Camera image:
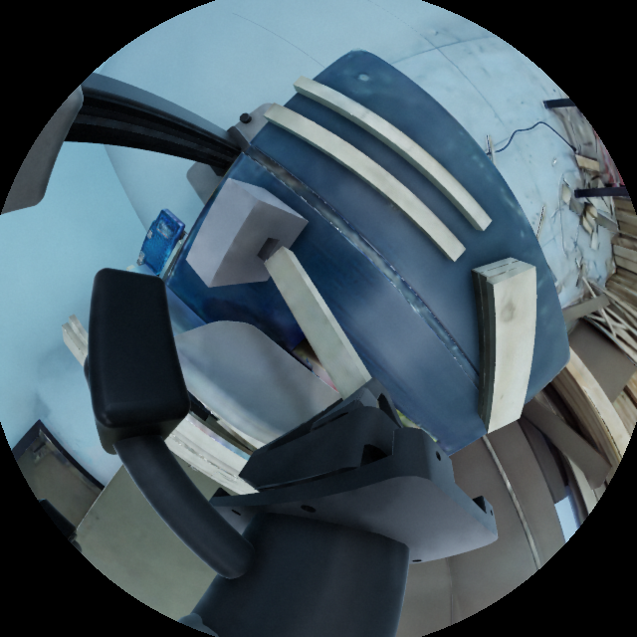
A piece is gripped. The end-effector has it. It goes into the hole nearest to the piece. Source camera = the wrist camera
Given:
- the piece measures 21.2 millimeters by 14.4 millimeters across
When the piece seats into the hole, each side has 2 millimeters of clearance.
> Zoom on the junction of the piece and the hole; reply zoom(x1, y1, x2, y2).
zoom(220, 210, 370, 360)
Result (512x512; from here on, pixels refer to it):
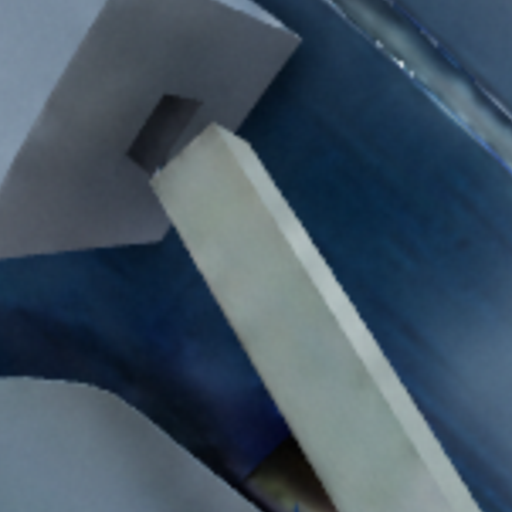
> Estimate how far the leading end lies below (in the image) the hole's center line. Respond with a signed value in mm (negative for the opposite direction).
-2.6
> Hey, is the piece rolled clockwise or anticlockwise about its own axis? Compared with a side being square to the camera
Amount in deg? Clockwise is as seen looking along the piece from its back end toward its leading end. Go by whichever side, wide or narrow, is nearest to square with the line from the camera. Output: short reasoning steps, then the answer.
Across its leading end, its midline runs from [168, 190] to [229, 130]
Square to the camera, that would run from [160, 183] to [236, 138]
So it's rolled about 21° anticlockwise
So: 21° anticlockwise
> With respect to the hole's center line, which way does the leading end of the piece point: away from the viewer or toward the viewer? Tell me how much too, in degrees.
14° away
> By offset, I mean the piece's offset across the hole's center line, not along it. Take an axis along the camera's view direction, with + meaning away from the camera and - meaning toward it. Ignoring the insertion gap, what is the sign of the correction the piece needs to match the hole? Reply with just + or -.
+
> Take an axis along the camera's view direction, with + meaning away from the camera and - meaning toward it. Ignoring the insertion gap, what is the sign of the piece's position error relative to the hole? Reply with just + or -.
-
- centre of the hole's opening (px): [157, 138]
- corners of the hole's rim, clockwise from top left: [164, 93], [203, 101], [152, 178], [110, 177]
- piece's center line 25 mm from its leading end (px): [243, 235]
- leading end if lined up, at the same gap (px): [197, 173]
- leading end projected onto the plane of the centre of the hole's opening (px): [158, 124]
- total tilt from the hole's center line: 19°
